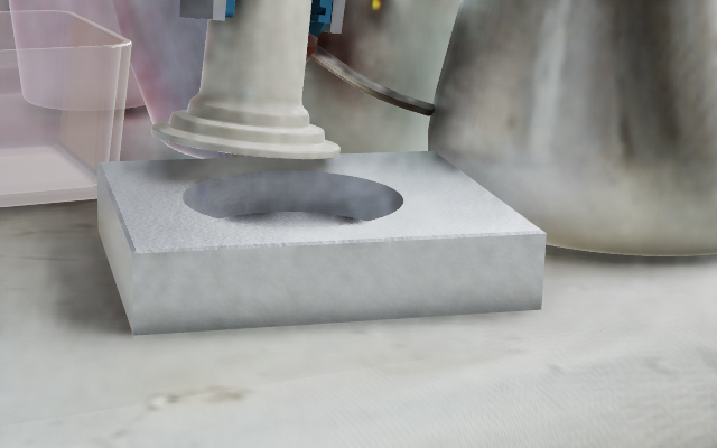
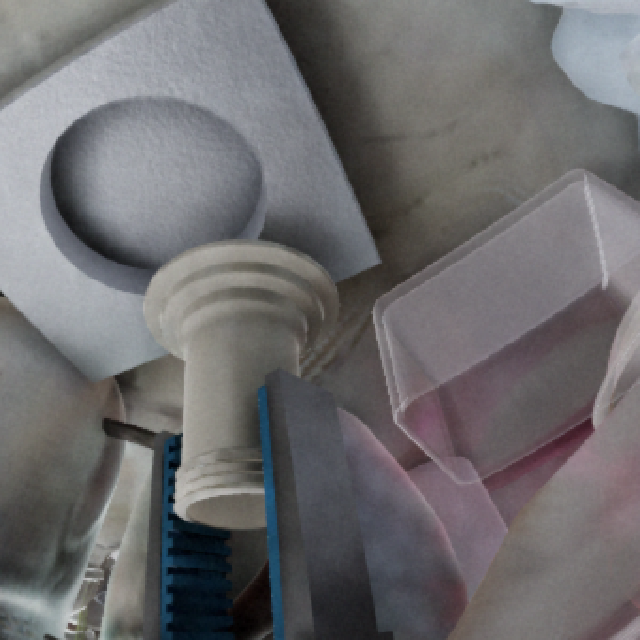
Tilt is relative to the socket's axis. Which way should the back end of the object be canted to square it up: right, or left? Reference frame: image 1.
It should be canted left.

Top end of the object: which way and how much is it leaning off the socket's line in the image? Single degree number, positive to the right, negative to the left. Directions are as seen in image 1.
6°

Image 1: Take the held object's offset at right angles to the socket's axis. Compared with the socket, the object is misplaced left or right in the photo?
Left

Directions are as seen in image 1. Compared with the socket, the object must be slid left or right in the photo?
Right

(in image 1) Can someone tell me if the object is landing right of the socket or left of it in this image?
It's landing left of it.

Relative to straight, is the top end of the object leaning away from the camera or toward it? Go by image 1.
It leans 6 degrees away from the camera.

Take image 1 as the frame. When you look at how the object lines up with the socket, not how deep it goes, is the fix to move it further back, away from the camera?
No

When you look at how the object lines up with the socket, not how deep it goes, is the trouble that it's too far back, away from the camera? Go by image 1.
Yes
